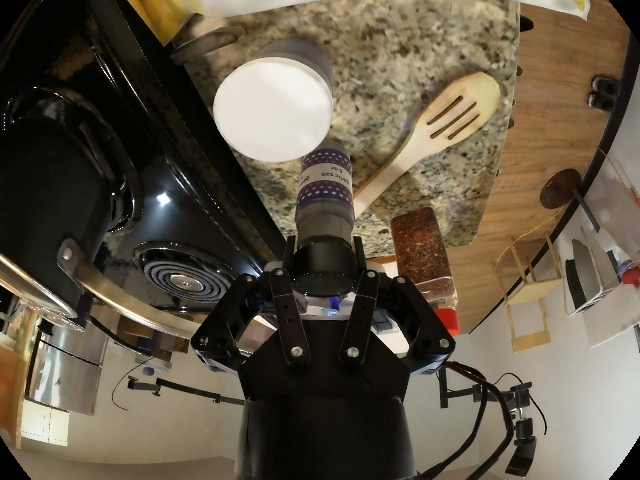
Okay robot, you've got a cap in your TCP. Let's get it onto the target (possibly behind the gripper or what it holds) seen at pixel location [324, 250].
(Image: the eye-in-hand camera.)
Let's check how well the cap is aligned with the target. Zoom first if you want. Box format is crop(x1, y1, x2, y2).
crop(270, 180, 390, 300)
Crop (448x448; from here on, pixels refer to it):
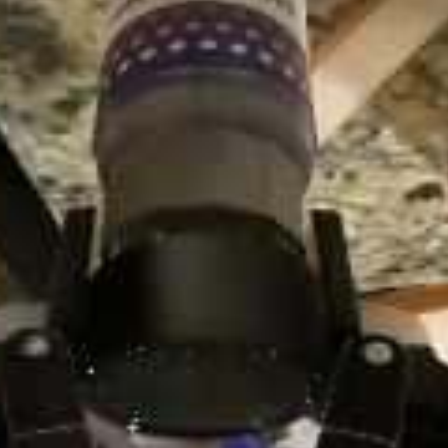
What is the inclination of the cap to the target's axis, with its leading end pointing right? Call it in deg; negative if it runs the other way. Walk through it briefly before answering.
Leading end at [206, 295]
20 mm back along its center line: [204, 393]
If it were straight, that would be at [203, 392]
The difference has a component of 0.7 px right
At about 5.69 px/mm, that's 0.7 / 5.69 = 0.1 mm
Its rear end leans asin(0.1 / 20) = 0° that way
Answer: 0
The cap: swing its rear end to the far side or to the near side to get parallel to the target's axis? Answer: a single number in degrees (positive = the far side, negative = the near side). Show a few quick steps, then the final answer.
If it were straight, the cap would be seen about 59° from end-on
It's seen about 60° from end-on
Its rear end leans 60 - 59 = 1° to the far side, so its leading end points to the near side
Answer: -1
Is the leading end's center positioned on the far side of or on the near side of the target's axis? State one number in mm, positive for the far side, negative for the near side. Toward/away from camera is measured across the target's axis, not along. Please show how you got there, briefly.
Leading end at [206, 295], target at [204, 264]
Gap along the axis ≈ 5.8 mm
Pushed straight on, it lands at [206, 269]
Its miss has a component of 4.5 px to the far side
Scale that way ≈ 2.89 px/mm
Offset = 4.5 / 2.89 = 1.6 mm
Answer: 1.6
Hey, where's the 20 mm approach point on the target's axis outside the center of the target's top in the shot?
[201, 359]
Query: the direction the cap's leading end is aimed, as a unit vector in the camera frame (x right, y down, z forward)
[0.03, -0.83, 0.56]
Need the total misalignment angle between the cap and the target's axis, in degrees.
2
